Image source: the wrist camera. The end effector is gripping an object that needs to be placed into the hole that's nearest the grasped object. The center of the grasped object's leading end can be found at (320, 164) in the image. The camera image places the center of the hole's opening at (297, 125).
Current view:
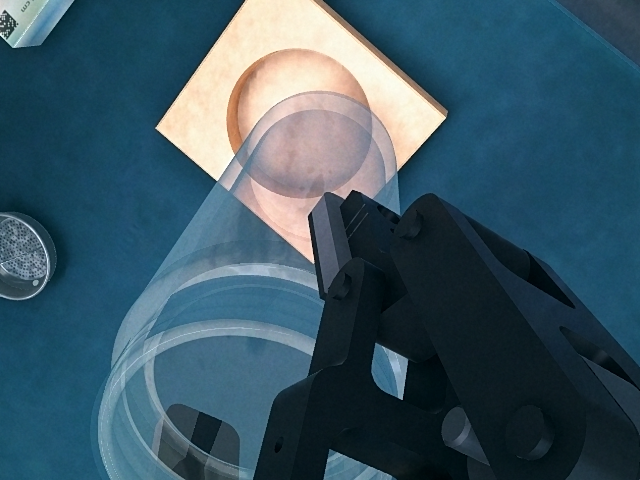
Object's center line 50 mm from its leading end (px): (310, 204)
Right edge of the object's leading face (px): (395, 165)
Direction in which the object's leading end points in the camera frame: [0.08, -0.40, 0.92]
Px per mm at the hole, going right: 2.1
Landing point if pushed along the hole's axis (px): (327, 157)
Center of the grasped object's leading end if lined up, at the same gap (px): (289, 131)

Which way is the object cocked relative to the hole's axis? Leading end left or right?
Left

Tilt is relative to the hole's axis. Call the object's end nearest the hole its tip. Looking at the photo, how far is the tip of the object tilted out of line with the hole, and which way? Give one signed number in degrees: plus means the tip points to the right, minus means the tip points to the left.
-8°

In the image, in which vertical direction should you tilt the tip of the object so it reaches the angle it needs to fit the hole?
Down

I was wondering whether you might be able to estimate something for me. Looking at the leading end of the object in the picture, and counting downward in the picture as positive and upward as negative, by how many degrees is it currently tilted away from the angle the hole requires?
-4°

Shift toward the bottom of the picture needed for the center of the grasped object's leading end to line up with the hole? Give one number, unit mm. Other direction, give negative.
-14.3

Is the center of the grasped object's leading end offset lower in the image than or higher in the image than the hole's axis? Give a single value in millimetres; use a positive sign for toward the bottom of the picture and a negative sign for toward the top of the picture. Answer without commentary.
14.3
